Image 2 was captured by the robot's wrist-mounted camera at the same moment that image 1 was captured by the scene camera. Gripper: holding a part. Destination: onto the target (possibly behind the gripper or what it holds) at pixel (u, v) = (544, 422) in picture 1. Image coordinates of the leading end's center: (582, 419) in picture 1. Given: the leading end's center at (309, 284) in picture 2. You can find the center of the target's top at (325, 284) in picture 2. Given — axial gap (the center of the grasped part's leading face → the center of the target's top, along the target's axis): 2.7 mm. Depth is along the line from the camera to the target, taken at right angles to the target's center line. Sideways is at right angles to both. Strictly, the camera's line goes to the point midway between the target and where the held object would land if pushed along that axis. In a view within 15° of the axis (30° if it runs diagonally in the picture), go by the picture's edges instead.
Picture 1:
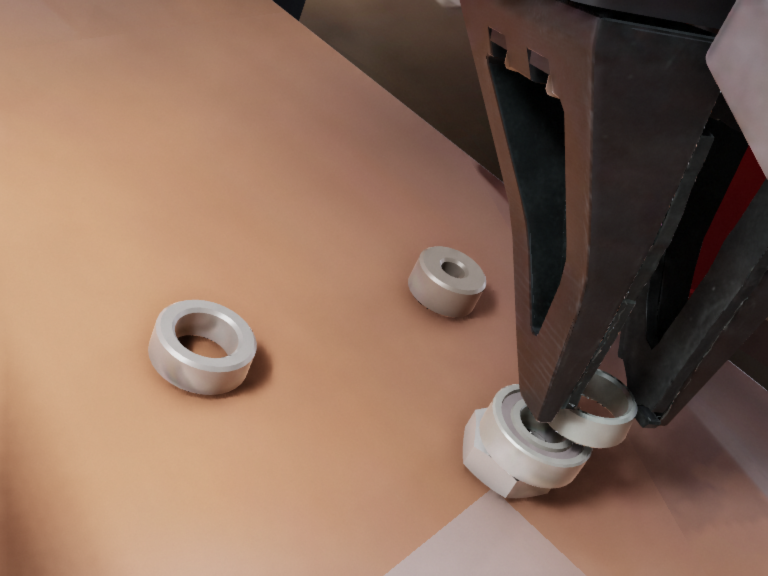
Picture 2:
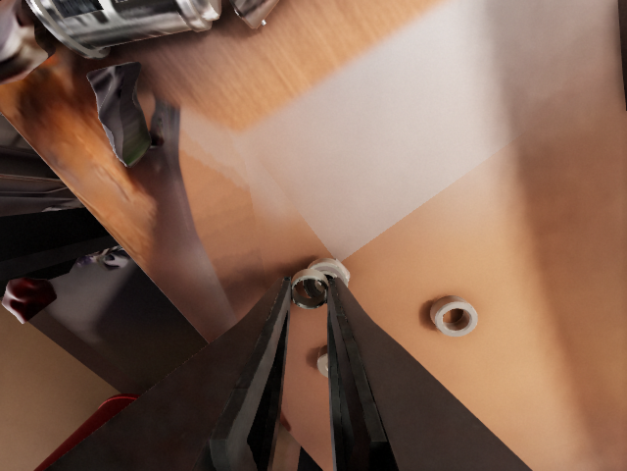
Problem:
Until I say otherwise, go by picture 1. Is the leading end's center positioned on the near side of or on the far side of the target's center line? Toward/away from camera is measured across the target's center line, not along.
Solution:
far side

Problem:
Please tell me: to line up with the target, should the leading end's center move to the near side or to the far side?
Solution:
near side

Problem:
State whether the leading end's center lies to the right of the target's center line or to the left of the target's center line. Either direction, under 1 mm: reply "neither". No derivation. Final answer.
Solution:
right

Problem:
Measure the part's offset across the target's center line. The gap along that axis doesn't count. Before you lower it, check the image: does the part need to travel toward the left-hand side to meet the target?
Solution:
Yes

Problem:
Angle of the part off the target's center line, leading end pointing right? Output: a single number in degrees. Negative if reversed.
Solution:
+8.1

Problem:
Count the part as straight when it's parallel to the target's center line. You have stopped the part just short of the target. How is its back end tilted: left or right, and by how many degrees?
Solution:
Left, 8.1°
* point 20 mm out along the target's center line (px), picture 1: (590, 348)
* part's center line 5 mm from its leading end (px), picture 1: (591, 399)
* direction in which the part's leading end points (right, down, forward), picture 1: [-0.23, 0.82, 0.52]
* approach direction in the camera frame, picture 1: [-0.34, 0.75, 0.57]
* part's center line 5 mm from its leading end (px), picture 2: (309, 290)
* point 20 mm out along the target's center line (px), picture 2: (321, 307)
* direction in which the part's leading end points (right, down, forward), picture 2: [0.02, -0.35, 0.94]
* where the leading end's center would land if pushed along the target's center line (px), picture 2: (310, 282)
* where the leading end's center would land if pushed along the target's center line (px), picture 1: (576, 428)
